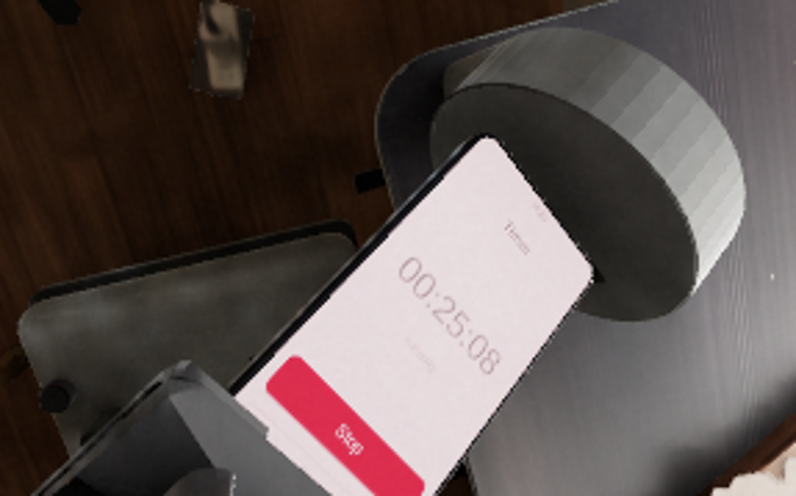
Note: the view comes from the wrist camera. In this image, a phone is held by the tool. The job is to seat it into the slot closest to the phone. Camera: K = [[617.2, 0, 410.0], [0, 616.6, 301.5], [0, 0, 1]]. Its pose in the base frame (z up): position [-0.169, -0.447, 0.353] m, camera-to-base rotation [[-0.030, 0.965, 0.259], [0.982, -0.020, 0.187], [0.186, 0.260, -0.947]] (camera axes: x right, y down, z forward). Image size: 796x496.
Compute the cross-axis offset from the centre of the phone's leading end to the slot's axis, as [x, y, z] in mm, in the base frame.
[14.3, 4.7, -15.9]
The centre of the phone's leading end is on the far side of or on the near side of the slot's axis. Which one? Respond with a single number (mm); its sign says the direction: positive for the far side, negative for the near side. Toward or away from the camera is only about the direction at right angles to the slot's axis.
-21.0
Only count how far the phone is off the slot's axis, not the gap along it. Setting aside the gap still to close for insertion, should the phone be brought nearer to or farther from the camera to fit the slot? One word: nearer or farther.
farther
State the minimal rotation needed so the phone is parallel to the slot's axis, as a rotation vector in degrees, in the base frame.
[3, 3, 1]
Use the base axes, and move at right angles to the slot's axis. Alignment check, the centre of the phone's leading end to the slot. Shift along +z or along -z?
-z
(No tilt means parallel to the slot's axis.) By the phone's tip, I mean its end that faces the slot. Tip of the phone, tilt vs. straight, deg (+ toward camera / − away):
-5°
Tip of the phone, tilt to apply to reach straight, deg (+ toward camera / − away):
5°
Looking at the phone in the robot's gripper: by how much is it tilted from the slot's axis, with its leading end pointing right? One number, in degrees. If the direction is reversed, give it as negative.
-1
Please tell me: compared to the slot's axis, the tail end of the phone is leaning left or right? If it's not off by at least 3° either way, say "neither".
neither
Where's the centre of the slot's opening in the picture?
(547, 217)
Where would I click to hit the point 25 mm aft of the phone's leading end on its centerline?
(504, 245)
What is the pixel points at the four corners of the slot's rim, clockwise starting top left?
(483, 148), (500, 140), (608, 283), (588, 283)
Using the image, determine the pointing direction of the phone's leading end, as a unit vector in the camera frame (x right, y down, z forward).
[0.61, -0.69, 0.38]
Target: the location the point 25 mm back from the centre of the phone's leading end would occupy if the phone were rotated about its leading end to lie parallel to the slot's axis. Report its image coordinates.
(501, 246)
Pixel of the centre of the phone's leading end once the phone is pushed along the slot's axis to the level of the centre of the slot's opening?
(555, 185)
